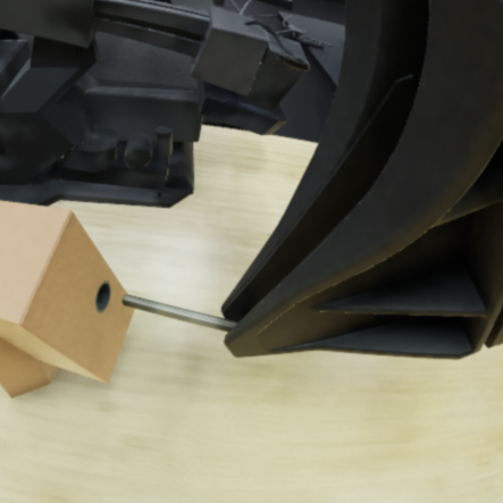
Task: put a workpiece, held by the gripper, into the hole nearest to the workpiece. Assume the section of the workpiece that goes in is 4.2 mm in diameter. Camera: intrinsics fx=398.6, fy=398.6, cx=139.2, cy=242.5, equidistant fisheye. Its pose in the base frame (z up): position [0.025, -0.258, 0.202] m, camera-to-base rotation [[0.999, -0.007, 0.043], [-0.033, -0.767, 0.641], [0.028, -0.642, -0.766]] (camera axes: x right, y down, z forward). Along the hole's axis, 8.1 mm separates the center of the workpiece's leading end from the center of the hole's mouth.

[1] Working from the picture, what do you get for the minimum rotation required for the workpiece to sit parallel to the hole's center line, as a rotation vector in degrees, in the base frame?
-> [-2, -4, 0]
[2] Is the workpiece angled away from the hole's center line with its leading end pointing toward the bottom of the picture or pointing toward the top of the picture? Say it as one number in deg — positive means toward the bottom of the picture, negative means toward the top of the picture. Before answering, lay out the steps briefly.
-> Leading end at [123, 299]
30 mm back along its center line: [205, 320]
If it were straight, that would be at [205, 317]
The difference has a component of 3.1 px toward the bottom of the picture
At about 2.97 px/mm, that's 3.1 / 2.97 = 1.0 mm
Its tail end leans asin(1.0 / 30) = 2° that way, so its leading end points toward the top of the picture
Final answer: -2
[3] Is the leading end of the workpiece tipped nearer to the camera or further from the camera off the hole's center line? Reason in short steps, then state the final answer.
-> Leading end at [123, 299]
30 mm back along its center line: [205, 320]
If it were straight, that would be at [205, 317]
The difference has a component of 1.0 px further from the camera
At about 0.54 px/mm, that's 1.0 / 0.54 = 1.9 mm
Its tail end leans asin(1.9 / 30) = 4° that way, so its leading end points nearer to the camera
Final answer: nearer
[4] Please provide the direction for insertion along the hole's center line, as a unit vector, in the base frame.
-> [-0.90, 0.38, -0.21]
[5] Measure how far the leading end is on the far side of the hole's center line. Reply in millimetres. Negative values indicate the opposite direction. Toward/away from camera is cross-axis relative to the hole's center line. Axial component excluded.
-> -0.2
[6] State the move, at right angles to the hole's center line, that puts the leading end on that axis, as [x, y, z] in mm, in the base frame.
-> [-0.1, -0.6, -0.5]
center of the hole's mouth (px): [103, 296]
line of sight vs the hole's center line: 65°
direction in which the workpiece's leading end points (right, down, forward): [-0.93, -0.20, 0.32]
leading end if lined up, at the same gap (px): [123, 301]
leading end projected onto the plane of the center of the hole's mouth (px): [103, 294]
